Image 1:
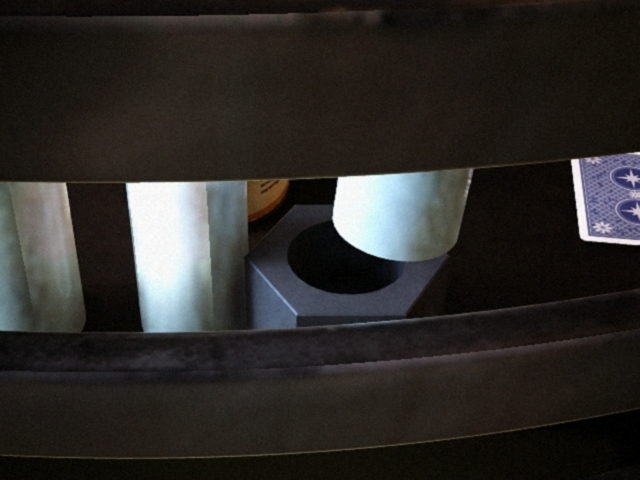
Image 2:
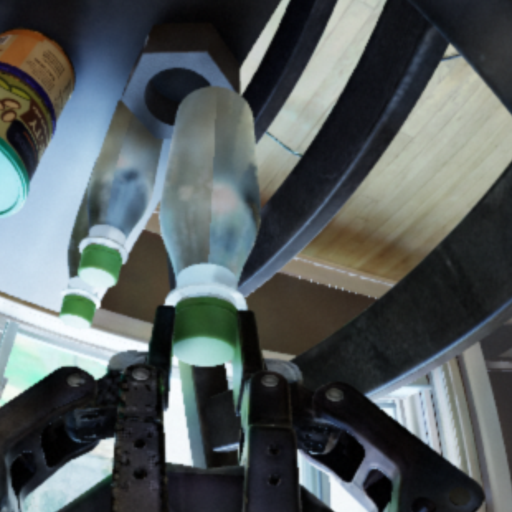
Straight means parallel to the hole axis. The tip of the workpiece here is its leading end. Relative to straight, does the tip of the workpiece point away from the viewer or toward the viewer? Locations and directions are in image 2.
away
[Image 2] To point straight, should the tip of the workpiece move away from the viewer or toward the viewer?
toward
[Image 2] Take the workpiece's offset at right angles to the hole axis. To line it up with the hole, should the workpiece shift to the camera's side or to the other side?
the other side
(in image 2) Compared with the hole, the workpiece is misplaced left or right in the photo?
Right
